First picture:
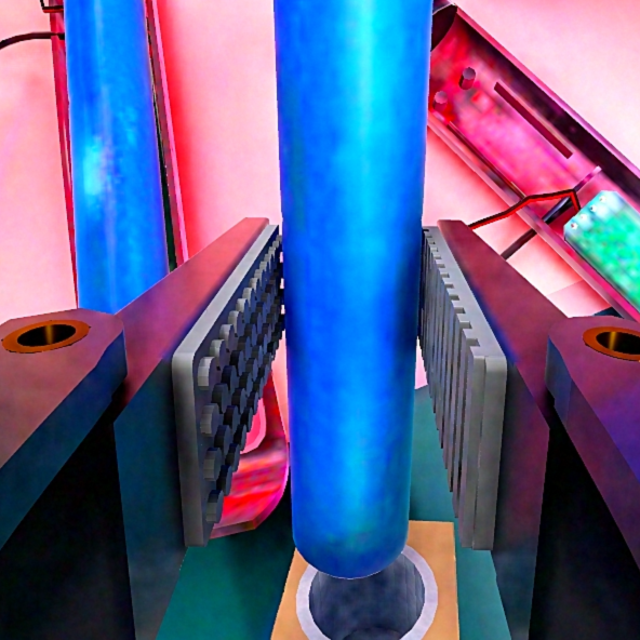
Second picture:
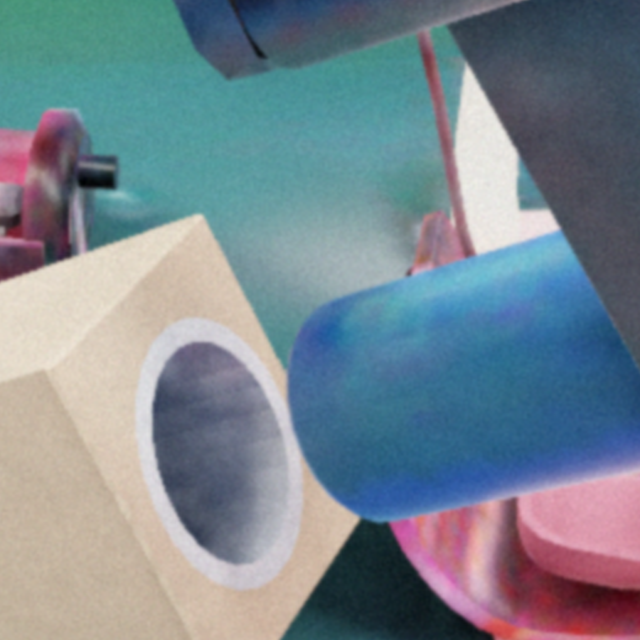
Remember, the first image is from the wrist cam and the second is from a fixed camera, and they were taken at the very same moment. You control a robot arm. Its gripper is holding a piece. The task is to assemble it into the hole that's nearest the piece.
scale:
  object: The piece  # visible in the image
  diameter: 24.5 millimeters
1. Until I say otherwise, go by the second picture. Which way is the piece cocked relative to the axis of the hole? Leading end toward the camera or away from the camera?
Away

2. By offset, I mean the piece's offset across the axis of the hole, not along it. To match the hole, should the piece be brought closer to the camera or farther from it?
Closer

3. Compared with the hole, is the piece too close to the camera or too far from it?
Too far
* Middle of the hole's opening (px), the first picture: (366, 591)
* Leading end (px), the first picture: (350, 532)
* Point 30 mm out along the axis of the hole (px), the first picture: (357, 478)
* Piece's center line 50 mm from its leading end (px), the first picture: (351, 324)
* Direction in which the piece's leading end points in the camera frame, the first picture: [-0.01, 0.95, 0.31]
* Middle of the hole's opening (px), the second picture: (222, 451)
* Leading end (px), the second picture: (349, 413)
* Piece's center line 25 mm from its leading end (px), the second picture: (548, 362)
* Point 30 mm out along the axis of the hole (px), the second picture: (456, 393)
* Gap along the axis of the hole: 15.6 mm
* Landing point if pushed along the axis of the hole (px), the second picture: (232, 442)
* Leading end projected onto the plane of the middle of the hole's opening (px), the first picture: (355, 590)
